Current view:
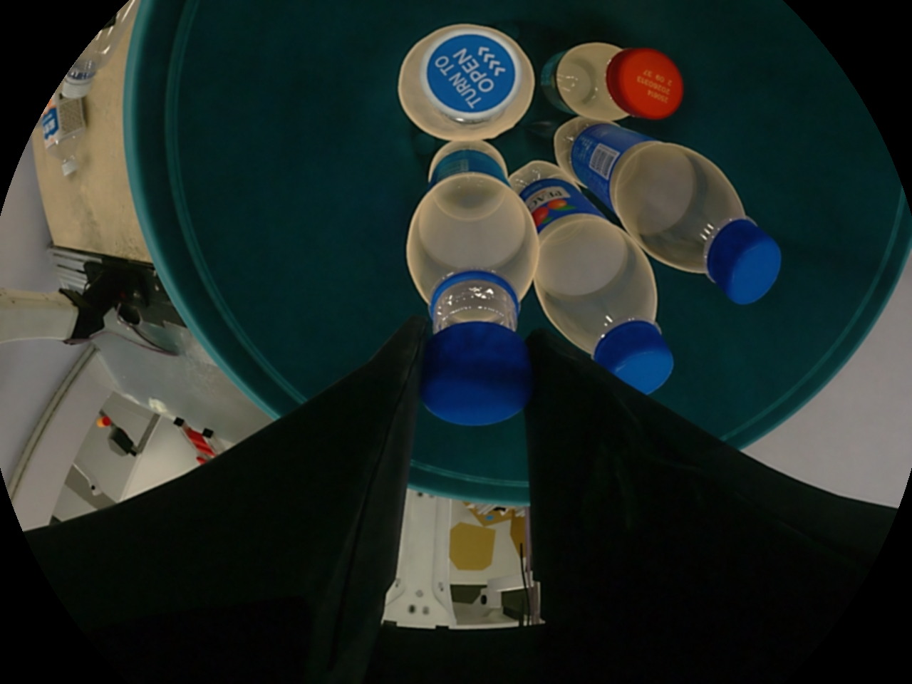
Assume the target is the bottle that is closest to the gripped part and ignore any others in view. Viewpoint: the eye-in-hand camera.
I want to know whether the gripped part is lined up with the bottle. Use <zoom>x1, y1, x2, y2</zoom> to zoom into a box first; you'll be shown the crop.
<zoom>430, 250, 610, 430</zoom>
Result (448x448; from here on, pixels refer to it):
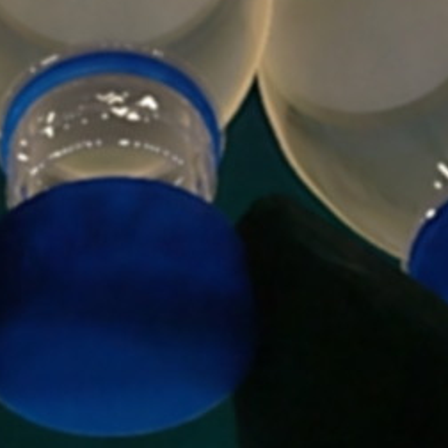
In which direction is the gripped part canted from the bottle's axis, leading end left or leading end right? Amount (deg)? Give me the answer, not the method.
left, 1 degree
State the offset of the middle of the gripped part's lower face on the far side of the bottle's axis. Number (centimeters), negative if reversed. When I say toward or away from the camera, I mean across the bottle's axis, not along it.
-0.21
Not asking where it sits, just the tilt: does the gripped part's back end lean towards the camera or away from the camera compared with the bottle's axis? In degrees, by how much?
away, 1 degree
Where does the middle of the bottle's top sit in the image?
[112, 216]
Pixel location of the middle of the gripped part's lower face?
[111, 276]
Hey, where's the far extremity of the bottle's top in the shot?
[114, 283]
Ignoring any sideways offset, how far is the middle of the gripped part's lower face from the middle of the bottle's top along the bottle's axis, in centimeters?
1.24 cm
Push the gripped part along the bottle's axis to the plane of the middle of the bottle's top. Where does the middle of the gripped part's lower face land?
[109, 204]
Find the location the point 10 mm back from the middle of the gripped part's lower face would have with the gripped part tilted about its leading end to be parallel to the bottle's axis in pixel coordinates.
[113, 345]
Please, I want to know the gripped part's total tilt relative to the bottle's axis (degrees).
1 degree
